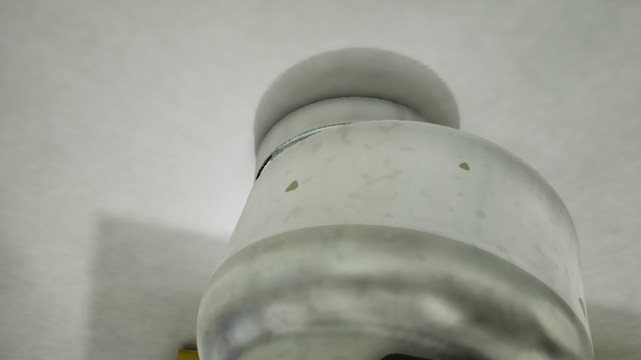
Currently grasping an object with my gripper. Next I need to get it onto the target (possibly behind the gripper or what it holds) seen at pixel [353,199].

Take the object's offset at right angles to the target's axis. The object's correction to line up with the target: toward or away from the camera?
Away

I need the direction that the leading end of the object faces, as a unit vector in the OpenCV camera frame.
[0.19, -0.69, 0.70]

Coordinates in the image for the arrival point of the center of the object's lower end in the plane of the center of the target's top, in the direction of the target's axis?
[395, 125]

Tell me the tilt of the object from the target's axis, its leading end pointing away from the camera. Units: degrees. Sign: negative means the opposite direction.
6

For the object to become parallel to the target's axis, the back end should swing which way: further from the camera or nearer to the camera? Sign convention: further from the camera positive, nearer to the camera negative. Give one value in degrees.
6

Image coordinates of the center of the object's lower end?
[406, 242]

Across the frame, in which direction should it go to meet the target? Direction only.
left

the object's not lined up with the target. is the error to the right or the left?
to the right

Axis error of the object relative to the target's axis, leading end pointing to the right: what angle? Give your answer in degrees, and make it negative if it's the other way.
11

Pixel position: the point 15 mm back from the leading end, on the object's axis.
[398, 291]
